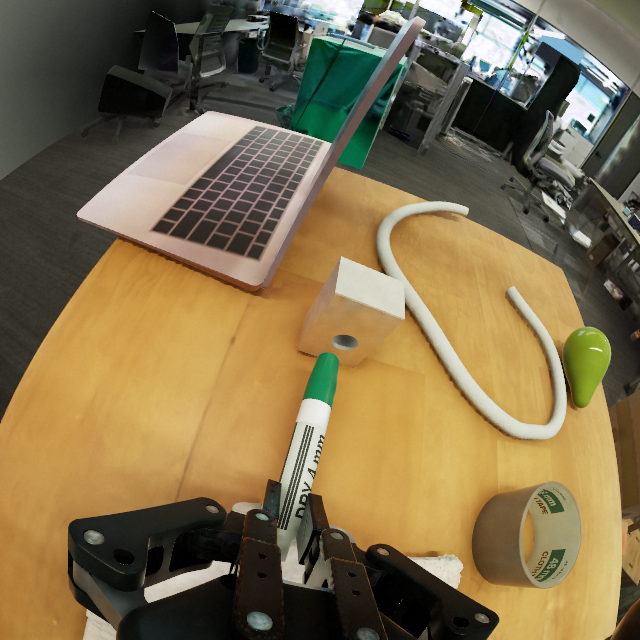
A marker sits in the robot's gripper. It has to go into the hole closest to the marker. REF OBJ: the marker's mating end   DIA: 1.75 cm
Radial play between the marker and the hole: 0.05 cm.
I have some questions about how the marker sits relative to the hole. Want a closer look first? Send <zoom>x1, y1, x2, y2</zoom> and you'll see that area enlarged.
<zoom>240, 260, 450, 470</zoom>
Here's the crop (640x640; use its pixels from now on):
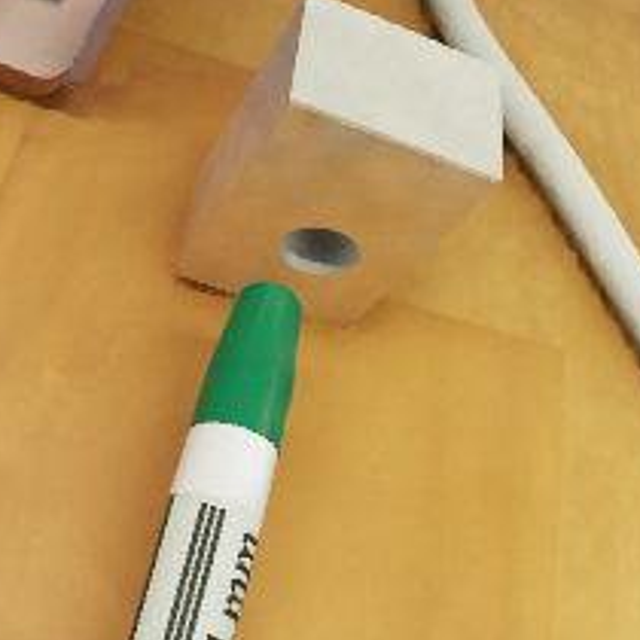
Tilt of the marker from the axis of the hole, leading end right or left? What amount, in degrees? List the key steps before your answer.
Leading end at (272, 296)
50 mm back along its center line: (207, 520)
If it were straight, that would be at (233, 528)
The difference has a component of 26.9 px left
At about 5.55 px/mm, that's 26.9 / 5.55 = 4.8 mm
Its back end leans asin(4.8 / 50) = 6° that way, so its leading end points right
Final answer: Right, 6°
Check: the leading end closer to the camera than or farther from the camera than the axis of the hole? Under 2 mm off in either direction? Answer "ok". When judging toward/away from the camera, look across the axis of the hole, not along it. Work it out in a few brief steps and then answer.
Leading end at (272, 296), hole at (319, 252)
Gap along the axis ≈ 17.5 mm
Pushed straight in, it lands at (283, 227)
Its miss has a component of 19.3 px closer to the camera
Scale that way ≈ 2.59 px/mm
Offset = 19.3 / 2.59 = 7.5 mm
Final answer: Closer
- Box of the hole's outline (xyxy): [277, 227, 361, 275]
